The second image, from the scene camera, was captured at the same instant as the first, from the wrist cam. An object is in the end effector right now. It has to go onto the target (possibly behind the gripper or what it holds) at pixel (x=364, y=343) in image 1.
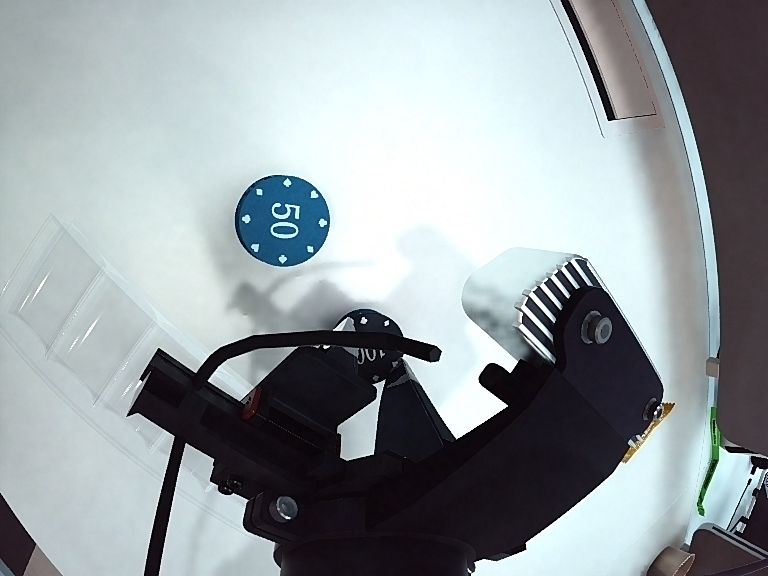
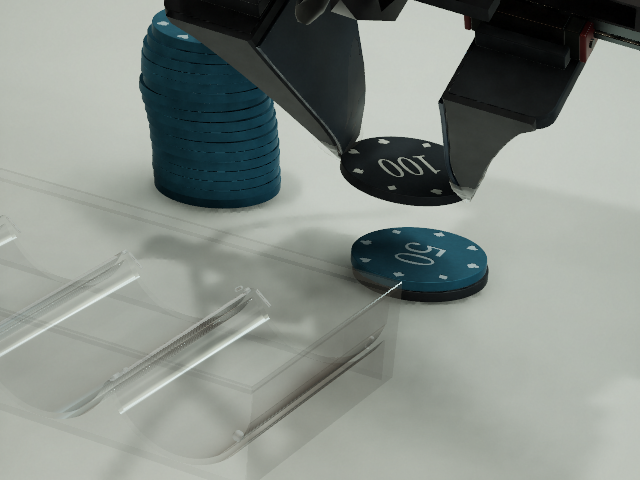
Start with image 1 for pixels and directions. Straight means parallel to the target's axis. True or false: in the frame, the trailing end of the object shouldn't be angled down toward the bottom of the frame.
True
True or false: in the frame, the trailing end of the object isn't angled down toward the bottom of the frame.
False
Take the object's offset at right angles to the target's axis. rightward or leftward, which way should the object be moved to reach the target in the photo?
rightward
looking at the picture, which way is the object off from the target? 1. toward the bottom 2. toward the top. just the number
2
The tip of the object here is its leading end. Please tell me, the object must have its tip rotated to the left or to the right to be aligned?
To the right.
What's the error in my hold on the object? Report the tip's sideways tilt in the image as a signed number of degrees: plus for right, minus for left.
-3°
